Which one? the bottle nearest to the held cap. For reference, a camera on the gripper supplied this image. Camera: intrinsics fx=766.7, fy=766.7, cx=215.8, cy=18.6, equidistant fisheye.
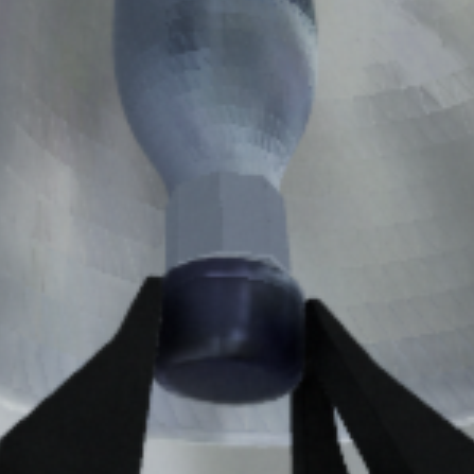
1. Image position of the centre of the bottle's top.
[228, 277]
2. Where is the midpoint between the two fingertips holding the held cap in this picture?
[229, 306]
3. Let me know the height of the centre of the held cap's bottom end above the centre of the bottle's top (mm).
3
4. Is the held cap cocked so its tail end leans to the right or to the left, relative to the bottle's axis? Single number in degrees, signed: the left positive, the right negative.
6
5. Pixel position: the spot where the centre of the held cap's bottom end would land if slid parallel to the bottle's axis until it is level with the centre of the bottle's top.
[229, 277]
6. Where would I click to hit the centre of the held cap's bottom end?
[230, 289]
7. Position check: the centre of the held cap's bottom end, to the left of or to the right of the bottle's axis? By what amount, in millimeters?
0 mm
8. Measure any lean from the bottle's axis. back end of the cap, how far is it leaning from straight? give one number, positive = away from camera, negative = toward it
-7°
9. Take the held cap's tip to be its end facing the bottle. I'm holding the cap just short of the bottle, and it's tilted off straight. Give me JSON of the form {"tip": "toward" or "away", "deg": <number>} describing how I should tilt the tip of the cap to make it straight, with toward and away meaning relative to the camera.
{"tip": "toward", "deg": 7}
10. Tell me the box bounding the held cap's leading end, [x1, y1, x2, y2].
[158, 251, 301, 322]
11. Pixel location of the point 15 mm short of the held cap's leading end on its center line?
[226, 346]
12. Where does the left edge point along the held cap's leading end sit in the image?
[158, 286]
